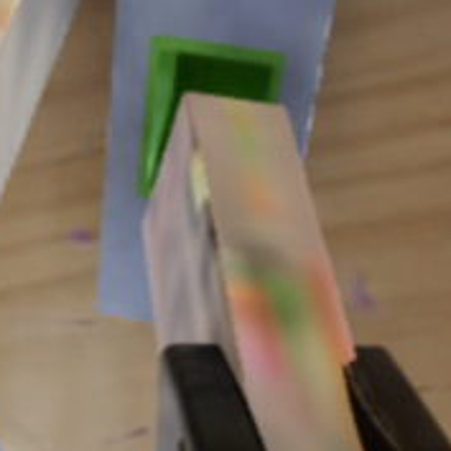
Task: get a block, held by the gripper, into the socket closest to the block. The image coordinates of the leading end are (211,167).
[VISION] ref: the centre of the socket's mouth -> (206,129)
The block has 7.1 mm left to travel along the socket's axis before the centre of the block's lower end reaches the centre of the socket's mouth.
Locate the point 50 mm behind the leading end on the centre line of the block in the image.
(257,419)

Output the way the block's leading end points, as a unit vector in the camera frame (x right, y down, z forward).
[0.00, -0.66, 0.75]

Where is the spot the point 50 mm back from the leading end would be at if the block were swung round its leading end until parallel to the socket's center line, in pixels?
(150,425)

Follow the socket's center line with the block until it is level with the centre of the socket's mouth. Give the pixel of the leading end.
(218,137)

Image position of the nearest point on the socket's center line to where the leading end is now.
(199,158)

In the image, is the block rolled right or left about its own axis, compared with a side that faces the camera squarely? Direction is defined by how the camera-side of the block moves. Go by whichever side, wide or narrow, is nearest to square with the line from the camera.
Right

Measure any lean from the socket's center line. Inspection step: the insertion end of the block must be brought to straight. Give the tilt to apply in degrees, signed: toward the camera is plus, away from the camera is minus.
5°

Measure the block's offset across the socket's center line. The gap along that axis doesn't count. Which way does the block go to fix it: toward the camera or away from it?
Toward the camera, 1.0 mm.

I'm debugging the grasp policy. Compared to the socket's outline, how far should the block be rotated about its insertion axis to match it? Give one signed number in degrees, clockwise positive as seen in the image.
-10°

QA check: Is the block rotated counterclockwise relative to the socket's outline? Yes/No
No

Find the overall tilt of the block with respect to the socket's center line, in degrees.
15°
